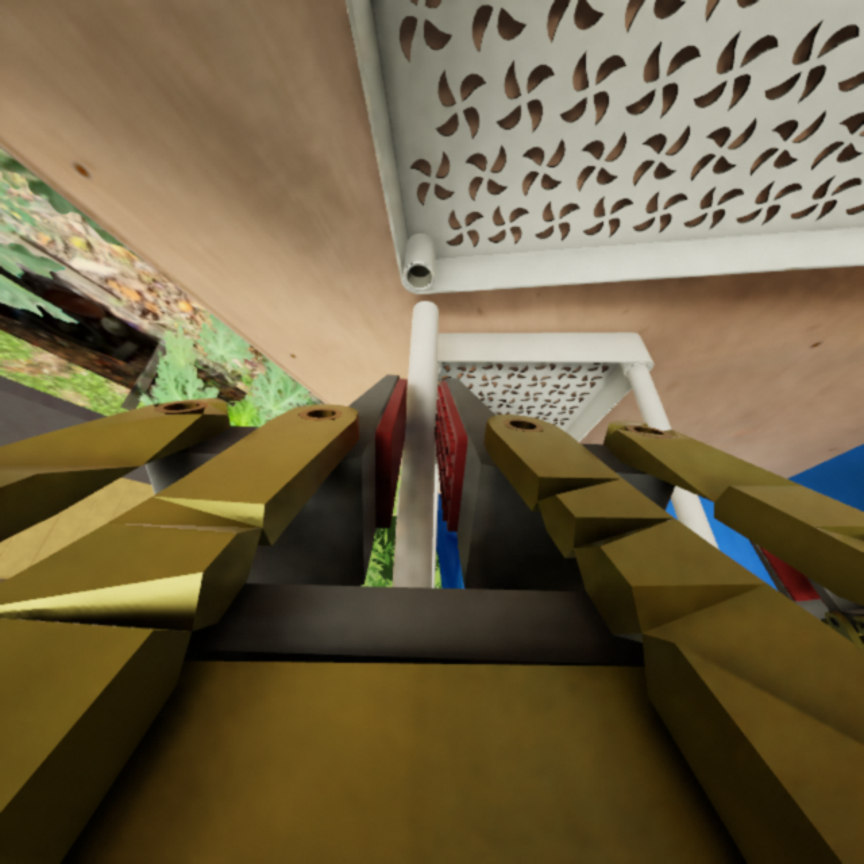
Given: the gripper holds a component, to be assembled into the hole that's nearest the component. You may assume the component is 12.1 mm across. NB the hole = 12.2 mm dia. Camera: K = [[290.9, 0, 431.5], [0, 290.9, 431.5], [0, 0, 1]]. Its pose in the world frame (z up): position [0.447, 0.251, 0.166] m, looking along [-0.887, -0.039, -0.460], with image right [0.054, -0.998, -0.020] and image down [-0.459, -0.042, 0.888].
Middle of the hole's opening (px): [419, 277]
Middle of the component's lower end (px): [425, 311]
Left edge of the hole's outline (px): [406, 276]
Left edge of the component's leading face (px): [413, 310]
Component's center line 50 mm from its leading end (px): [421, 403]
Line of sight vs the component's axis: 44°
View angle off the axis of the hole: 35°
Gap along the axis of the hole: 24.2 mm
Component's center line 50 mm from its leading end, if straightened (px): [422, 399]
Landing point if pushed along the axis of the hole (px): [427, 278]

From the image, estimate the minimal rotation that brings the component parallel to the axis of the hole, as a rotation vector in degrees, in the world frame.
[0, 3, 0]

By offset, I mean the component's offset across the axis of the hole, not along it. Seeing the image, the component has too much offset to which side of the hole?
The right

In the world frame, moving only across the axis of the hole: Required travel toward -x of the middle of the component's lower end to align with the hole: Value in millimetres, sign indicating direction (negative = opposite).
-0.1

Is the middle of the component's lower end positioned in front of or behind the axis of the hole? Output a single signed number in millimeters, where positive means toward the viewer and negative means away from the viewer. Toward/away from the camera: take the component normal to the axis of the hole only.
-0.1

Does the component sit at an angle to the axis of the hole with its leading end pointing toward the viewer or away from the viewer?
Toward

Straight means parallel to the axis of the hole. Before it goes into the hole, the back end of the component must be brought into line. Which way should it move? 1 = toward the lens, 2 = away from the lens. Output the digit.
1

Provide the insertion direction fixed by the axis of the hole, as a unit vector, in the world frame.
[0.00, 0.00, -1.00]
